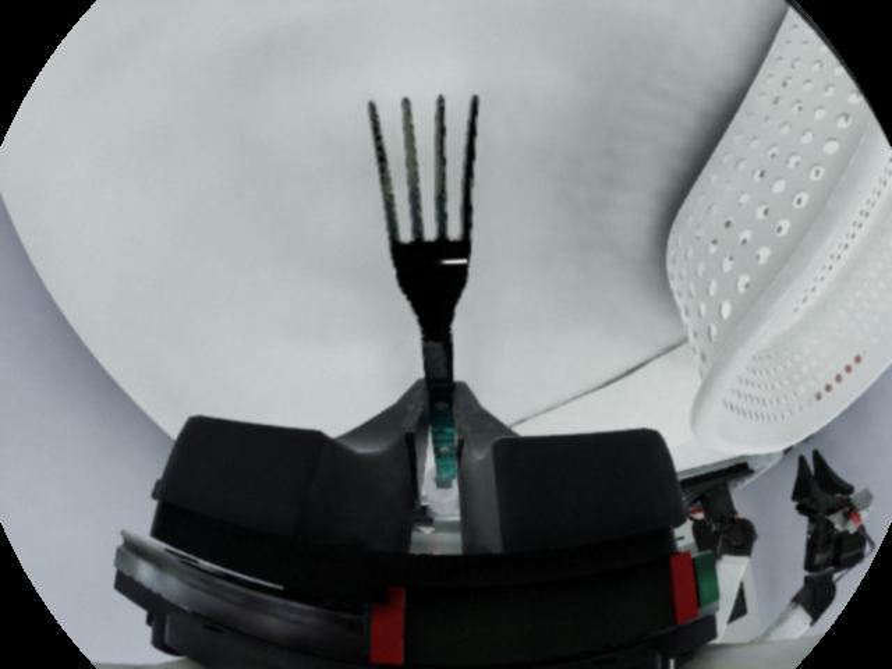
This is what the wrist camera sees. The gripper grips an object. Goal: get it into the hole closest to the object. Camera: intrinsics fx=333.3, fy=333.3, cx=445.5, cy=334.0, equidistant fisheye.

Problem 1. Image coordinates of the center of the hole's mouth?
[442, 482]

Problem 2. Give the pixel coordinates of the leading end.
[446, 475]

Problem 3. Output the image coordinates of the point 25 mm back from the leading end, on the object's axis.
[445, 463]

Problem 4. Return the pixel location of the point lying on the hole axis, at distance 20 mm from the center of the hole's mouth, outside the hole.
[441, 472]

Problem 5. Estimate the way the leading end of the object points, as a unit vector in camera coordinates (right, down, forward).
[0.03, 0.68, 0.73]

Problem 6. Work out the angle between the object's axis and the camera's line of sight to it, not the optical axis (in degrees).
19

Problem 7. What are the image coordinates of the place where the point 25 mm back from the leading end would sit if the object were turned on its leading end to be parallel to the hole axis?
[444, 461]

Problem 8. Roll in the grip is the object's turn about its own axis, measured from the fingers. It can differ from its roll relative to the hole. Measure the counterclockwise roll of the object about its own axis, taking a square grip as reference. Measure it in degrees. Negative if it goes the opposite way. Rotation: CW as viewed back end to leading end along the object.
5

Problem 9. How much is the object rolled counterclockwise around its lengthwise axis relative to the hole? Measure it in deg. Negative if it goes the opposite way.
1

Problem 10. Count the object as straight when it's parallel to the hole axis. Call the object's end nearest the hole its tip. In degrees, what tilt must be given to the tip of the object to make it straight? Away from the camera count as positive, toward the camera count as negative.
-2°

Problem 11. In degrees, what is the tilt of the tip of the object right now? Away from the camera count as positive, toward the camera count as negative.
+2°

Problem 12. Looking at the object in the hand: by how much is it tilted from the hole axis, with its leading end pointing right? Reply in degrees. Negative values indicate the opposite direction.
-1

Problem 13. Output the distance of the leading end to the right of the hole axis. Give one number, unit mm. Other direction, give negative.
3.0

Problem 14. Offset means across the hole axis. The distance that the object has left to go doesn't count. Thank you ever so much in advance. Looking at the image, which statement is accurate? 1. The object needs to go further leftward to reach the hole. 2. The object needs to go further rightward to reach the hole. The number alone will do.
1

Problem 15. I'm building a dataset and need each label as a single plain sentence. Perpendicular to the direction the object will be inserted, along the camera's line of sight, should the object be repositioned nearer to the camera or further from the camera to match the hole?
It should be repositioned further from the camera.

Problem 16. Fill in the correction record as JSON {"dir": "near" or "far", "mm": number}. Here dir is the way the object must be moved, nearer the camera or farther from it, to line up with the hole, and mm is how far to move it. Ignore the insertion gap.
{"dir": "far", "mm": 4.0}
